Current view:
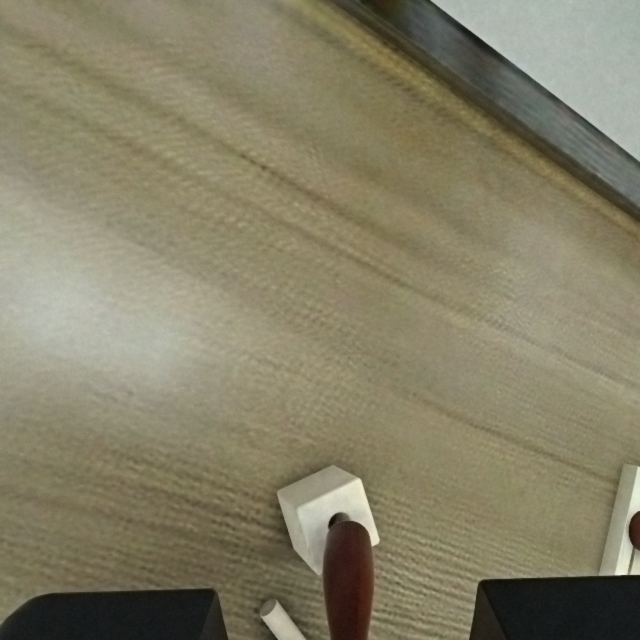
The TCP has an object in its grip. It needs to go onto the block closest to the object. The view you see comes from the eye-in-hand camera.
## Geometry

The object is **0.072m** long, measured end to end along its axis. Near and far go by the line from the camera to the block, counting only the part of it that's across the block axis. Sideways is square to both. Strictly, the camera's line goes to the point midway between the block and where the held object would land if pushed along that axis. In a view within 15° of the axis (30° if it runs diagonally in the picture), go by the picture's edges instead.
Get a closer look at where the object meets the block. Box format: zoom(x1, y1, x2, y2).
zoom(260, 390, 510, 640)
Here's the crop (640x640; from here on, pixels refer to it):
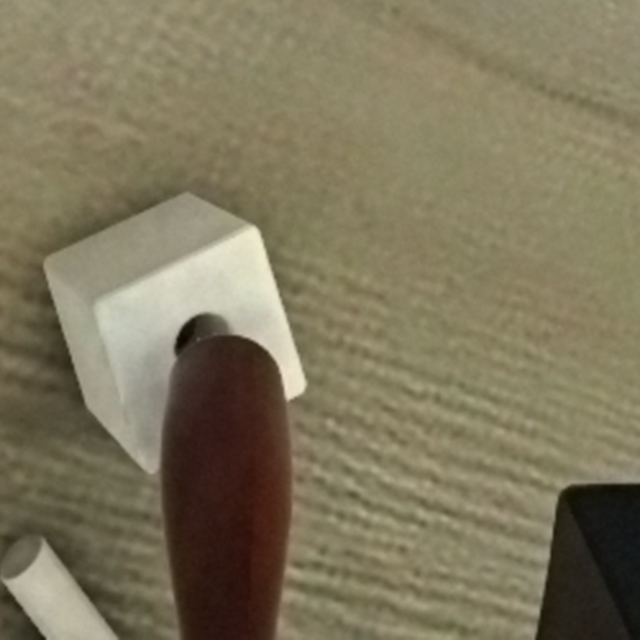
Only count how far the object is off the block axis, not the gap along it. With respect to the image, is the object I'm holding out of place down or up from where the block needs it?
down
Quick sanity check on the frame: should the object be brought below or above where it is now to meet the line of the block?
Above
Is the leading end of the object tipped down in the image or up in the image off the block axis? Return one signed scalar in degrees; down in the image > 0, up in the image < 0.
-28
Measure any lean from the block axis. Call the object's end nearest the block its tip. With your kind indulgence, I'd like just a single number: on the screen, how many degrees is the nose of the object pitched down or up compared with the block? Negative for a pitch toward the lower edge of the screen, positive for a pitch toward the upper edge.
+28°
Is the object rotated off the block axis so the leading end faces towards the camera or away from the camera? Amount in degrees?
7 degrees away
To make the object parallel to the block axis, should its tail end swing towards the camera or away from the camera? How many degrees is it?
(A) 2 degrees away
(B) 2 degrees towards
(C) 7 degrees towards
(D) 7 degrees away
D
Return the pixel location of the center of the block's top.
[205, 348]
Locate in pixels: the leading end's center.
[225, 381]
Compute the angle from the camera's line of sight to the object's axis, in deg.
37
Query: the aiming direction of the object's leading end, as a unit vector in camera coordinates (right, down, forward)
[0.03, -0.20, 0.98]
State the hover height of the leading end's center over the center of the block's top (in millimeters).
7
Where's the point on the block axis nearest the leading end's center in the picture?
[225, 364]
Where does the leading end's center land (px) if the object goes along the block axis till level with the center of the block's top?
[205, 366]
